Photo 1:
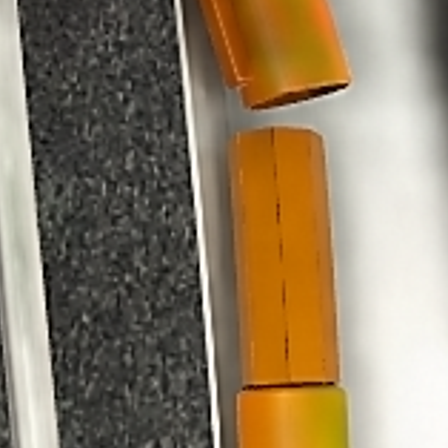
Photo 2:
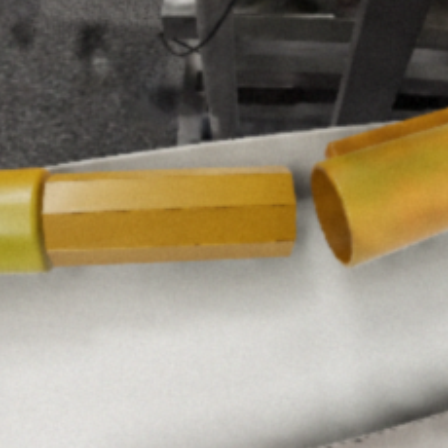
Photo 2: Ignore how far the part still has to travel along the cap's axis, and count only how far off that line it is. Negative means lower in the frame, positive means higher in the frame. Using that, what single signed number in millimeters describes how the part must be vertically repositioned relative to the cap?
-2.9 mm
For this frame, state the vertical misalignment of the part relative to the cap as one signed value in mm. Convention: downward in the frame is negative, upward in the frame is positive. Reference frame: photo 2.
+2.9 mm
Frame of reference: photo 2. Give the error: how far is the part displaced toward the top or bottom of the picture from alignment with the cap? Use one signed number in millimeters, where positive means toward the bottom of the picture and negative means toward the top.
-2.9 mm
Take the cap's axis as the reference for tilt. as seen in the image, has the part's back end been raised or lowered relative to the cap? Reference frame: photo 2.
it's been raised.
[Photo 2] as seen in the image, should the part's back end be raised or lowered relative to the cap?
it should be lowered.
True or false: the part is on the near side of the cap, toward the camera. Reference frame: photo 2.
False
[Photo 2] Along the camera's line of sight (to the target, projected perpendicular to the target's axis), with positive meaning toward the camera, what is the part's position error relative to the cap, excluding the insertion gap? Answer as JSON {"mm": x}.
{"mm": -4.1}
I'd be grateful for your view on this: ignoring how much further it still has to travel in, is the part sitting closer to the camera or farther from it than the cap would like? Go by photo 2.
farther
